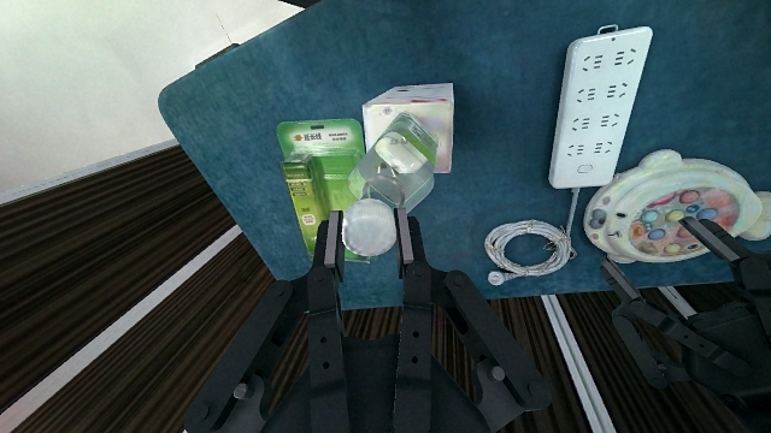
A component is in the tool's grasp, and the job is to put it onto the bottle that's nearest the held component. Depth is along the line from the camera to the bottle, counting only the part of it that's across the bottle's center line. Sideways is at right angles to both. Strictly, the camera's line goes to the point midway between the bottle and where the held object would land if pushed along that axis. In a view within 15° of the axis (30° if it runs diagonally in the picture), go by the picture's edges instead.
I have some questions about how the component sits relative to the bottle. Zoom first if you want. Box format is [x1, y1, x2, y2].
[300, 130, 430, 260]
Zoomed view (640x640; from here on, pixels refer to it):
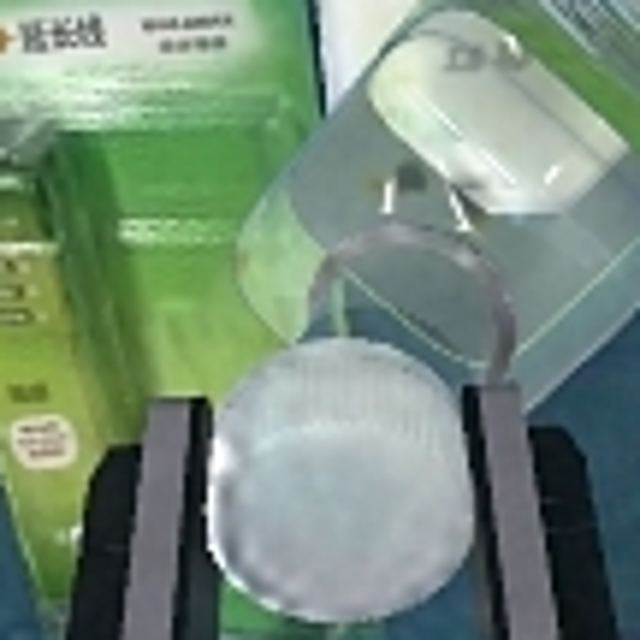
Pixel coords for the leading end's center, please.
(340, 441)
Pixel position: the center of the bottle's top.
(409, 326)
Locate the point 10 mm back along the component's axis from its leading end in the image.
(341, 492)
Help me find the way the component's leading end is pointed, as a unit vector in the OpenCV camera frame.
[-0.06, -0.60, 0.80]
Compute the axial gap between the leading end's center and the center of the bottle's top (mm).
32.1
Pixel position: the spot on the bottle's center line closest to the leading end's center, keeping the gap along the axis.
(357, 441)
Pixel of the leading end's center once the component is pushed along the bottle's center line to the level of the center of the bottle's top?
(394, 327)
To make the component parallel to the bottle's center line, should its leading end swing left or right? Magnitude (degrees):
15.7 deg right
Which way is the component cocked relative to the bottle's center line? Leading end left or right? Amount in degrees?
15.7 deg left
